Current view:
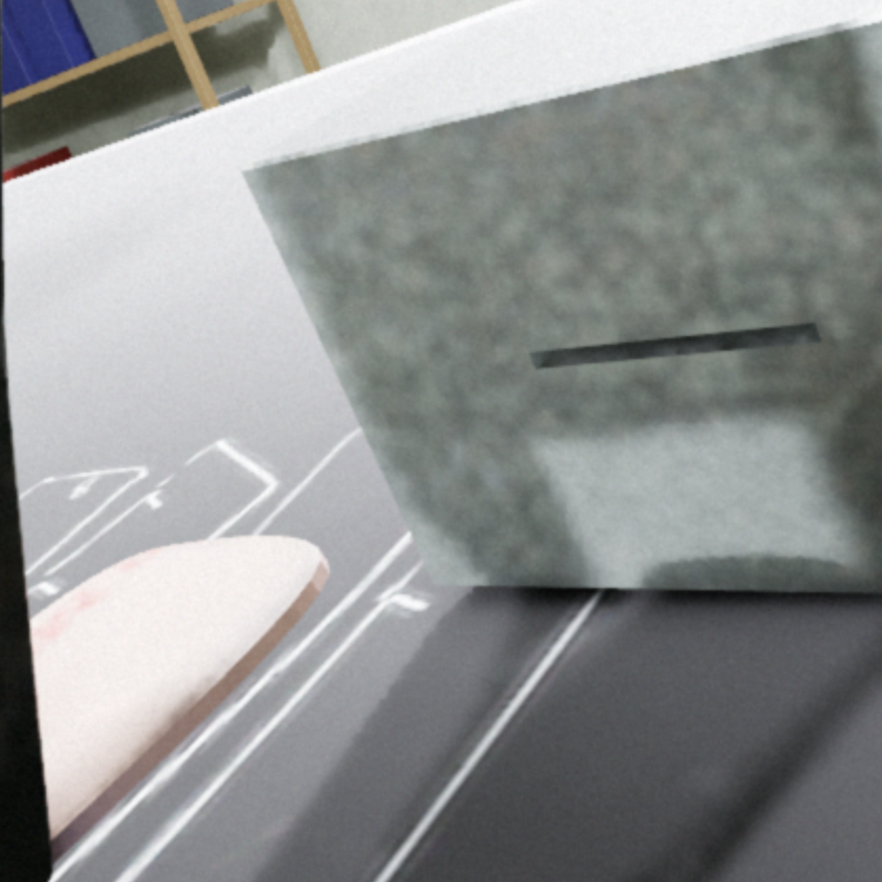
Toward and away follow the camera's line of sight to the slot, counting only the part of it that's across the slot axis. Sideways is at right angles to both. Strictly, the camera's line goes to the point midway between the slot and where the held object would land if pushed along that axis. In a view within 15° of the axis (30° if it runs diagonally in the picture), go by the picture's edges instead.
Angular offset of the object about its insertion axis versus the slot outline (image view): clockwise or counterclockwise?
counterclockwise
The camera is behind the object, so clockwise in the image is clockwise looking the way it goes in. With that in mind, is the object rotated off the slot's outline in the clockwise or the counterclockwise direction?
It's rotated off in the counterclockwise direction.
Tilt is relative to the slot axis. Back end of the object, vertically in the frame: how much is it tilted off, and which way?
5°, down
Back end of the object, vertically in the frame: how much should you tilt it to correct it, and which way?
5°, up
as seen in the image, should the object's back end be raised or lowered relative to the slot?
it should be raised.
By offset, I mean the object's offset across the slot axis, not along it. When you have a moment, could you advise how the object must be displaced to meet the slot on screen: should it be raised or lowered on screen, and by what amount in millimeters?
Lowered, 14.2 mm
